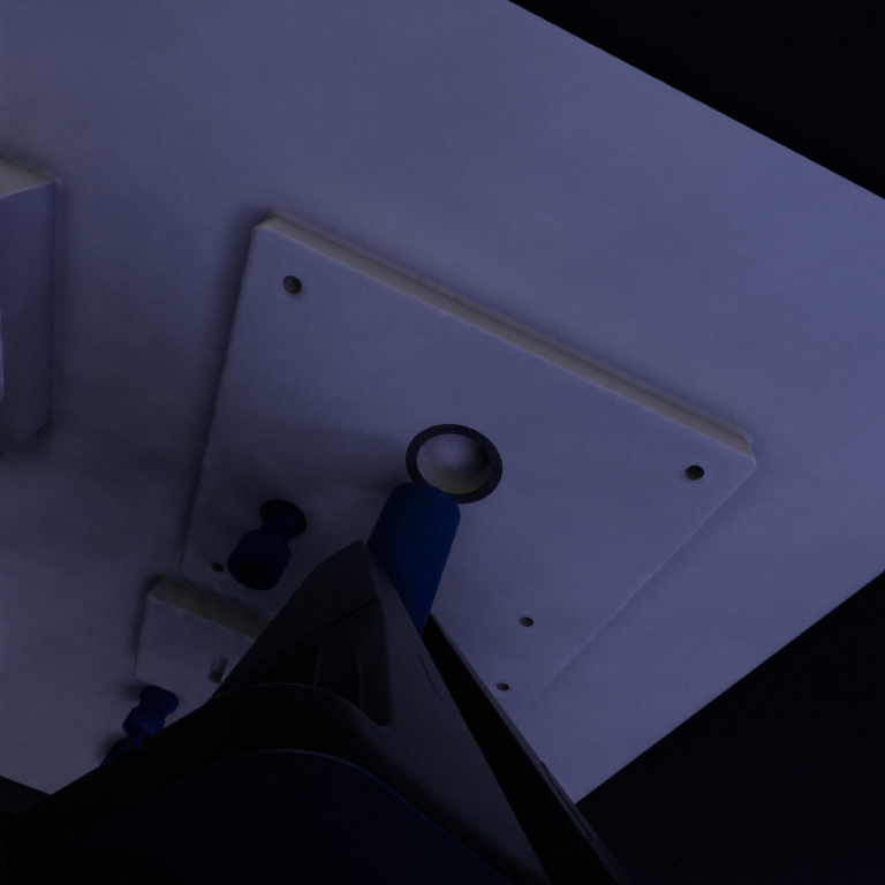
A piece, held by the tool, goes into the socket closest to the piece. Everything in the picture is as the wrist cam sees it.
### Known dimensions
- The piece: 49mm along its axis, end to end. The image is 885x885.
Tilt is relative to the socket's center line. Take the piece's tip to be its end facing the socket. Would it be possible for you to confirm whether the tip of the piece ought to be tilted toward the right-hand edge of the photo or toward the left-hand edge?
It ought to be tilted toward the left-hand edge.

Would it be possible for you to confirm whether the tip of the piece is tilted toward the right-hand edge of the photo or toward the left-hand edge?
It is tilted toward the right-hand edge.

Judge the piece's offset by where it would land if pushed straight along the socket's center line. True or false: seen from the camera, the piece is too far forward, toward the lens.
False

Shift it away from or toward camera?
Toward

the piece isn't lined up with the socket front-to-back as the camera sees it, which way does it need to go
forward, toward the camera

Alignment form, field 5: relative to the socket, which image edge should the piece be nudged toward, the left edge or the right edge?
Right edge

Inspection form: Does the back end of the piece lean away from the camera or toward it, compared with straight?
The back end leans 8° away from the camera.
